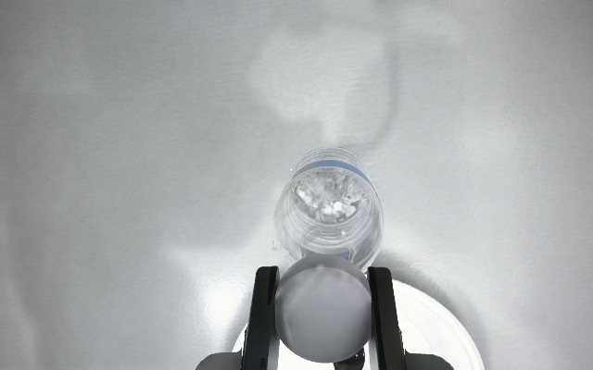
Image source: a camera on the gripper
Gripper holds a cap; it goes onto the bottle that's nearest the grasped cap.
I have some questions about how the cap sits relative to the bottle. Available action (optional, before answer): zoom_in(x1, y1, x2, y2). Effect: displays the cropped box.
zoom_in(260, 160, 470, 370)
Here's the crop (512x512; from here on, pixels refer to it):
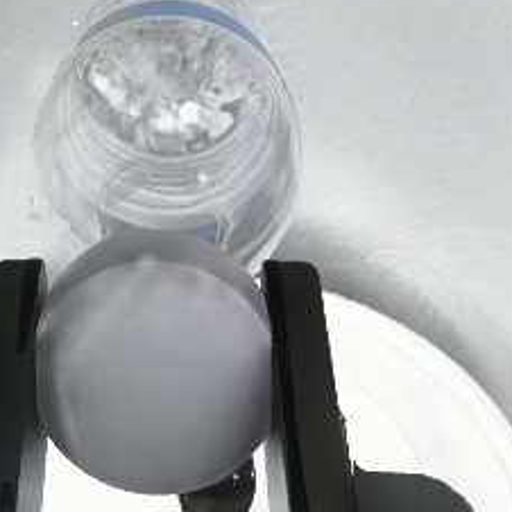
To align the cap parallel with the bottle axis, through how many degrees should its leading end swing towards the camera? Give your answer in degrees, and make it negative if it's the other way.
1
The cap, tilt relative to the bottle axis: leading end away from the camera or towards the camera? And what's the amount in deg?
1° away
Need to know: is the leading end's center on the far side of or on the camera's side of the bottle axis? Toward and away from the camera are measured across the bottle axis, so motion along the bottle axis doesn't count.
Camera's side
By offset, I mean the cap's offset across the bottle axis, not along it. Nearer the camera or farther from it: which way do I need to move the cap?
Farther from it.
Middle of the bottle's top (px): (162, 238)
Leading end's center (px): (155, 339)
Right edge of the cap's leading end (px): (274, 346)
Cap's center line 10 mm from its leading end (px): (154, 374)
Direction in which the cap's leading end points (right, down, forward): [0.07, -0.16, 0.98]
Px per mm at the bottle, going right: 5.6
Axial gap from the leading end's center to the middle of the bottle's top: 57.3 mm
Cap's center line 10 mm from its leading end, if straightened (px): (154, 375)
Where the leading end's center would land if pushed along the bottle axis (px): (162, 202)
